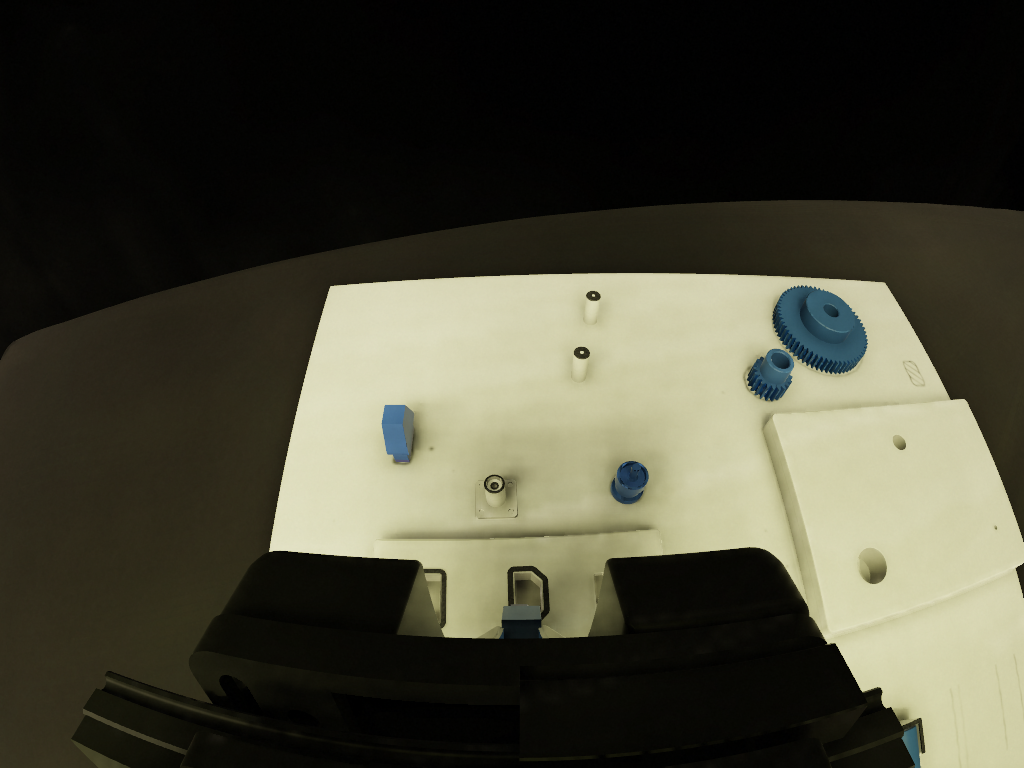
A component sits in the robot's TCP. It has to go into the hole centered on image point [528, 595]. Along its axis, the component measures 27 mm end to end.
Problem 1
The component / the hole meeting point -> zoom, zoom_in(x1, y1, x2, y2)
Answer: zoom_in(400, 520, 620, 740)
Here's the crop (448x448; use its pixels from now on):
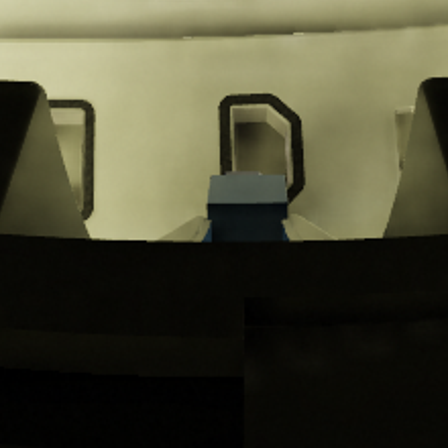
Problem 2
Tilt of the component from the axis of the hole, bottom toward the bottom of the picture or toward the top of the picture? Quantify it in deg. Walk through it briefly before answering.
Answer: Bottom at (248, 215)
10 mm back along its center line: (248, 232)
If it were straight, that would be at (248, 206)
The difference has a component of 25.5 px toward the bottom of the picture
At about 5.75 px/mm, that's 25.5 / 5.75 = 4.4 mm
Its back end leans asin(4.4 / 10) = 26° that way, so its bottom points toward the top of the picture
=> up, 26°
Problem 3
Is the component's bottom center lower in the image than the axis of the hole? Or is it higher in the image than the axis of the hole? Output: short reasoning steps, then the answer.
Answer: Bottom at (248, 215), hole at (261, 154)
Gap along the axis ≈ 7.3 mm
Pushed straight in, it lands at (248, 221)
Its miss has a component of 66.7 px toward the bottom of the picture
Scale that way ≈ 5.19 px/mm
Offset = 66.7 / 5.19 = 12.9 mm
=> lower
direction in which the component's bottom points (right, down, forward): [0.02, 0.17, 0.99]
